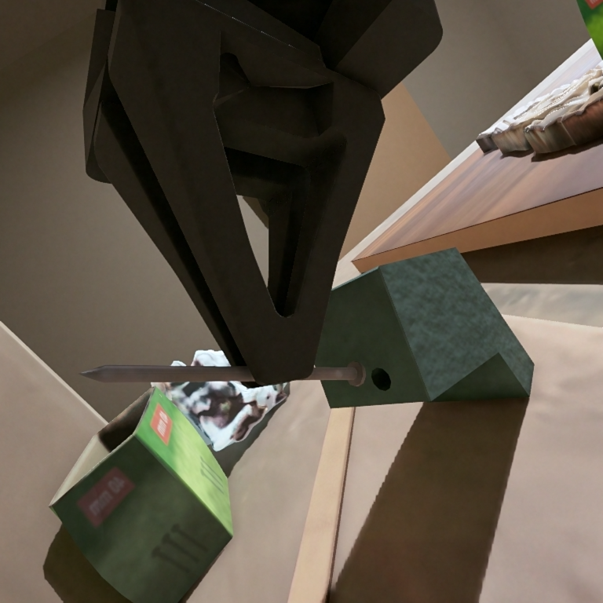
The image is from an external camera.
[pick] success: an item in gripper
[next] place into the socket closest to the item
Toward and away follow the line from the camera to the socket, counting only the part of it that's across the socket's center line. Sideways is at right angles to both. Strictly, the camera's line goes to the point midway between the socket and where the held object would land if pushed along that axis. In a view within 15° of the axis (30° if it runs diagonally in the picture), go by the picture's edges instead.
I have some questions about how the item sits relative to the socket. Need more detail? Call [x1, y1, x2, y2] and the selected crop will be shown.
[270, 310, 400, 440]
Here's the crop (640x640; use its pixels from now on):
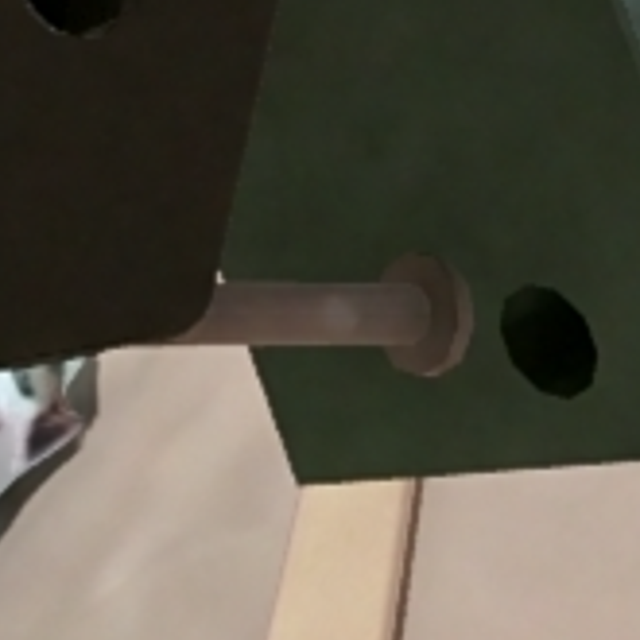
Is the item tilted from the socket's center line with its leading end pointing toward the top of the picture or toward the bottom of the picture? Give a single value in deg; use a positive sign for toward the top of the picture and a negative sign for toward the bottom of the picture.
-18
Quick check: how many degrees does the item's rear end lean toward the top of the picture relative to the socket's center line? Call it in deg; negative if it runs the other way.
+18
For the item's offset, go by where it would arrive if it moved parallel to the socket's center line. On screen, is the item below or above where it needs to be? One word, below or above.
above
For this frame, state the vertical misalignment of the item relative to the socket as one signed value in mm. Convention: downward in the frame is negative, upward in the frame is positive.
+4.7 mm
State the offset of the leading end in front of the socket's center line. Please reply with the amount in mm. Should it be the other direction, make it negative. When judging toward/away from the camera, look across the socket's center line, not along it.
+4.2
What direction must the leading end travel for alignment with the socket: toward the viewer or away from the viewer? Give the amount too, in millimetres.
Away, 4.2 mm
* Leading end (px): (429, 313)
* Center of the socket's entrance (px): (547, 341)
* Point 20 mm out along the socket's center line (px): (328, 464)
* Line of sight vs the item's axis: 45°
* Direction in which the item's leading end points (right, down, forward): [0.81, 0.11, 0.58]
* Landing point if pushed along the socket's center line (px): (551, 251)
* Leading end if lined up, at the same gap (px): (428, 408)
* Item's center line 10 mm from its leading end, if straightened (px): (309, 375)
